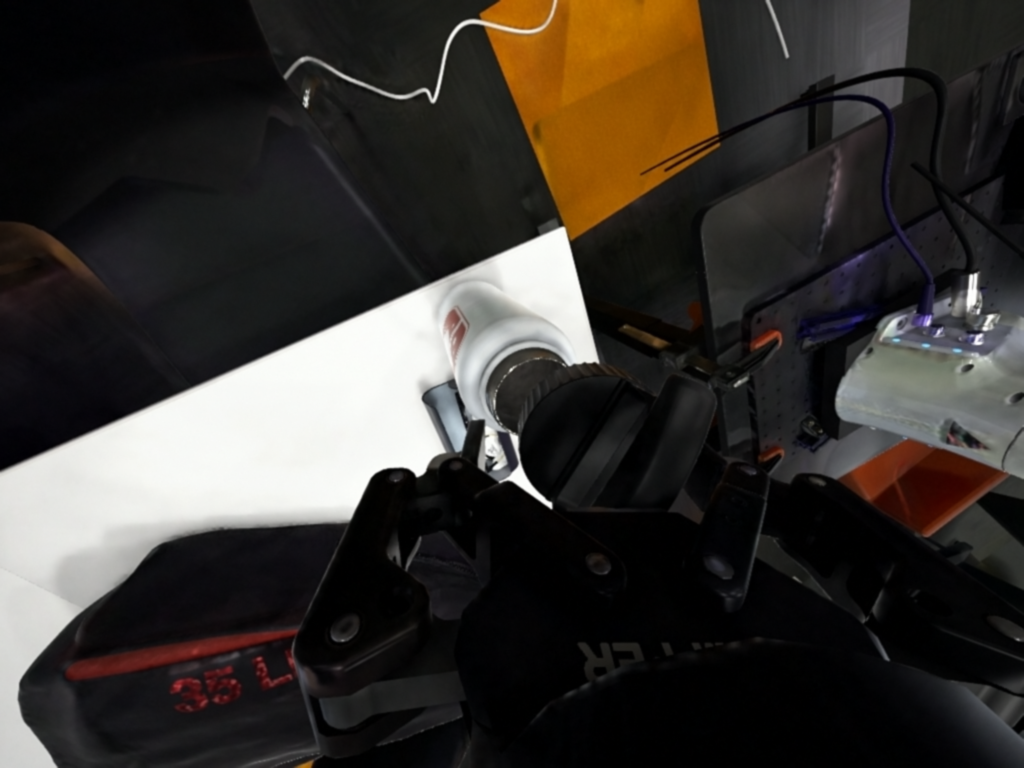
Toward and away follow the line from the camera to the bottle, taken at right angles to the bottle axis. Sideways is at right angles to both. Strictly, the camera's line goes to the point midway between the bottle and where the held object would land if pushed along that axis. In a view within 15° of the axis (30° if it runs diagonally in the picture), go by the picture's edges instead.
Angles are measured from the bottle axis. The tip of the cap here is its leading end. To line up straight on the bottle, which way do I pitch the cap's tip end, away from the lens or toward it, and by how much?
Toward the lens, 14°

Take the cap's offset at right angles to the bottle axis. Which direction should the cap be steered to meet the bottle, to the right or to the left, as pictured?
It should be steered to the left.

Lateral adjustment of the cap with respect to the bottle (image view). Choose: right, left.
Left

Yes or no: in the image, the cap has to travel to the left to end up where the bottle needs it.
Yes

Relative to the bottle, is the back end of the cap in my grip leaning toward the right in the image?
No

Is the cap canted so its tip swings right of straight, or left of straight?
Right

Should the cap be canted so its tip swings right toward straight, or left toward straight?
Left
